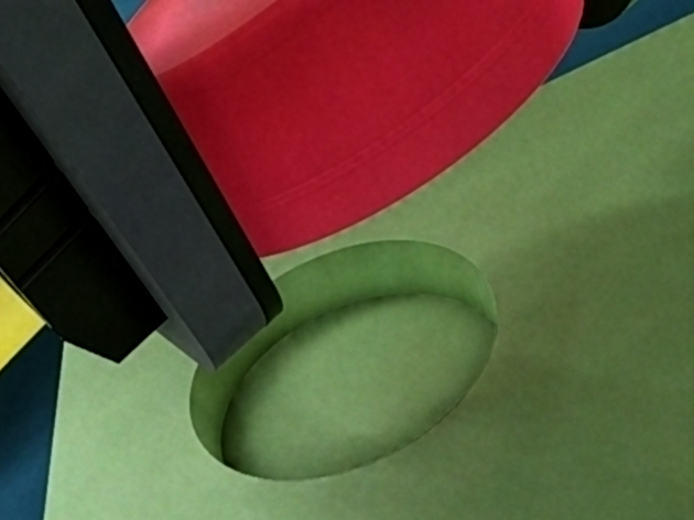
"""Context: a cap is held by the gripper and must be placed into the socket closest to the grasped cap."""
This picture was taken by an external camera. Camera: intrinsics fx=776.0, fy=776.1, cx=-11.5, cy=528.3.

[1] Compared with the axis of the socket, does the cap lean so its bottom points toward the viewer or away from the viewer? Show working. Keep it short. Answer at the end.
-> Bottom at (350, 120)
10 mm back along its center line: (293, 6)
If it were straight, that would be at (304, 7)
The difference has a component of 9.0 px away from the viewer
At about 6.21 px/mm, that's 9.0 / 6.21 = 1.4 mm
Its top leans asin(1.4 / 10) = 8° that way, so its bottom points toward the viewer
Answer: toward
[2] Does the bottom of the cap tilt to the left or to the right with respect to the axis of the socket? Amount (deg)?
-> right, 3°
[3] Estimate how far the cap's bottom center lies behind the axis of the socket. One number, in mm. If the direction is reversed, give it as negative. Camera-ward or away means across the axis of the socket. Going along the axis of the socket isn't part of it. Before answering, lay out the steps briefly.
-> Bottom at (350, 120), socket at (324, 355)
Gap along the axis ≈ 26.3 mm
Pushed straight in, it lands at (434, 331)
Its miss has a component of 25.8 px toward the viewer
Scale that way ≈ 6.75 px/mm
Offset = 25.8 / 6.75 = 3.8 mm
Answer: -3.8
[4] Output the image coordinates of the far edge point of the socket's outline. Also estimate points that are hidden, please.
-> (289, 269)
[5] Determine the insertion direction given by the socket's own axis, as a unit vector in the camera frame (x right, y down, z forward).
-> [0.61, 0.48, 0.62]
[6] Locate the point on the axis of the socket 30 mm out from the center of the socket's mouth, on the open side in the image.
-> (204, 139)
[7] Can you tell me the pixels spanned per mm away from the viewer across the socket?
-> 6.4
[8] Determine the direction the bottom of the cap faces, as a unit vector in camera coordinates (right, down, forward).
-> [0.65, 0.57, 0.50]
